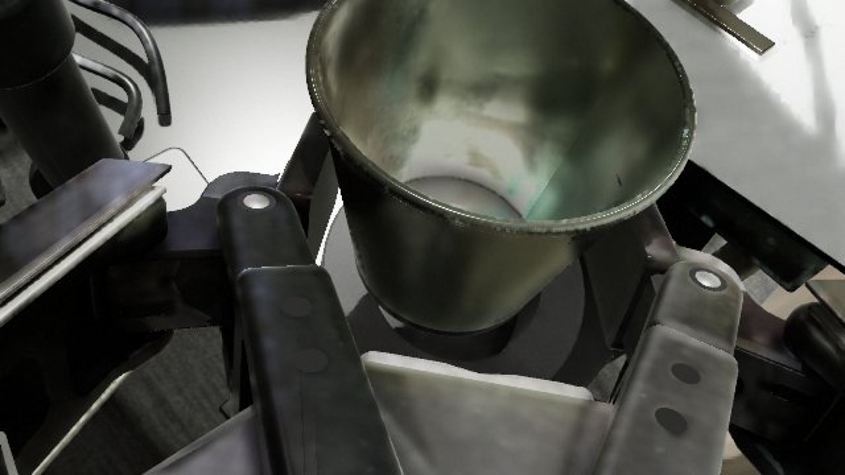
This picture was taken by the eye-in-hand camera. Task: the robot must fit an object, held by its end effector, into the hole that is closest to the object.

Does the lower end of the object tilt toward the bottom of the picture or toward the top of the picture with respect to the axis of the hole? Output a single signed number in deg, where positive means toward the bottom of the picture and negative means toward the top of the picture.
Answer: 10
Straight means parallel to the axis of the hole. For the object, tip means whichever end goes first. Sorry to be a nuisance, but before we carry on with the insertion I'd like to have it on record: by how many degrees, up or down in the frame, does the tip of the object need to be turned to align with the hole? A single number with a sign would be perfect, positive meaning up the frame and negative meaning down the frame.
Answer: +10°
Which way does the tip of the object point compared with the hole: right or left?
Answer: Right
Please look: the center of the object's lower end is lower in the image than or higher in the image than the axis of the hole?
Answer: lower
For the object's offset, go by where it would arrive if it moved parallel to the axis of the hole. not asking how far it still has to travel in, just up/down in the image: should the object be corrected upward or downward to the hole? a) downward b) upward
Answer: b
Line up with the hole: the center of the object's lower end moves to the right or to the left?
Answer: right
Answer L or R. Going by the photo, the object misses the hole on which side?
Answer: L
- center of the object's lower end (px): (446, 254)
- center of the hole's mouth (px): (457, 273)
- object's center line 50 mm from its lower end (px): (488, 119)
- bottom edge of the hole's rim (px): (459, 361)
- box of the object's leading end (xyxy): [354, 182, 535, 338]
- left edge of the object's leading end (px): (354, 251)
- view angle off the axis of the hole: 25°
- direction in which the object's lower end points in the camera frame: [-0.13, 0.55, 0.83]
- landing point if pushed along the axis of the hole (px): (420, 295)
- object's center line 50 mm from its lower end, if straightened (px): (509, 157)
